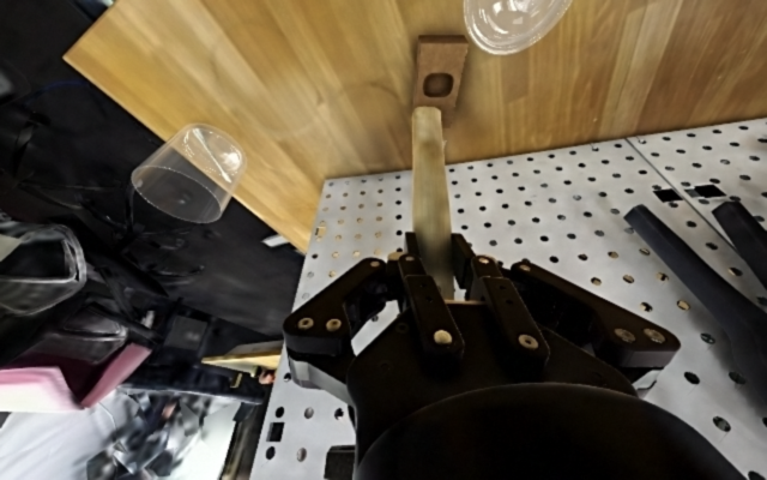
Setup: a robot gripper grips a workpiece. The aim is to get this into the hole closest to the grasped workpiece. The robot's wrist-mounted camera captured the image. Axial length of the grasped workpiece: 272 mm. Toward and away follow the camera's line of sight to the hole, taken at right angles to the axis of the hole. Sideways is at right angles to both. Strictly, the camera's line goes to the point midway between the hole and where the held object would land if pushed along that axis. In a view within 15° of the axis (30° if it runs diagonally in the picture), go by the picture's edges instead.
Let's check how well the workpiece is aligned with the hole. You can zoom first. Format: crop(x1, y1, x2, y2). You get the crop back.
crop(330, 50, 480, 200)
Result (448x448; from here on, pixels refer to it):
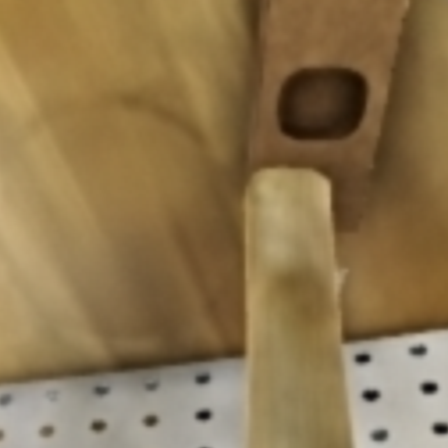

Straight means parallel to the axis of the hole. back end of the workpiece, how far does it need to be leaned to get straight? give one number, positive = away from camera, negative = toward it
-9°

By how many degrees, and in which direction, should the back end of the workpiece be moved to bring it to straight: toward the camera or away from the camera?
9°, toward the camera

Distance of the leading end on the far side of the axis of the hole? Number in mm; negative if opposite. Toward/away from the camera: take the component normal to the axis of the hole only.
8.8

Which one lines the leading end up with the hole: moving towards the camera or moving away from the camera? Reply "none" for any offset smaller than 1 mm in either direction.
Towards

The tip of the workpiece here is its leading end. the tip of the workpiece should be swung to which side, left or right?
left

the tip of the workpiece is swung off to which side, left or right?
right

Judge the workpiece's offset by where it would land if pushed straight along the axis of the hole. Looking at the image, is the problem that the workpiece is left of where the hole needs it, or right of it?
It's left of it.

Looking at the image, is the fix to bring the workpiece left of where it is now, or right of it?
The fix is to bring it right.

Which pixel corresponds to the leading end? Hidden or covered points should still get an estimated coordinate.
(286, 193)

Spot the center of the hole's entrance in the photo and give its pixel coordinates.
(321, 105)

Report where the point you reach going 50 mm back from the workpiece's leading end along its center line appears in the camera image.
(290, 303)

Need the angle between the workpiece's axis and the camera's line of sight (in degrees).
36 degrees

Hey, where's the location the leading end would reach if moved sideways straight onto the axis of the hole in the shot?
(332, 147)

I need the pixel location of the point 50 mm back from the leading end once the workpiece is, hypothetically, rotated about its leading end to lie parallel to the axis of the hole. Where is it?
(300, 277)

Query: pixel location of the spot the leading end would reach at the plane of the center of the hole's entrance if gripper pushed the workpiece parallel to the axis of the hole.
(279, 150)
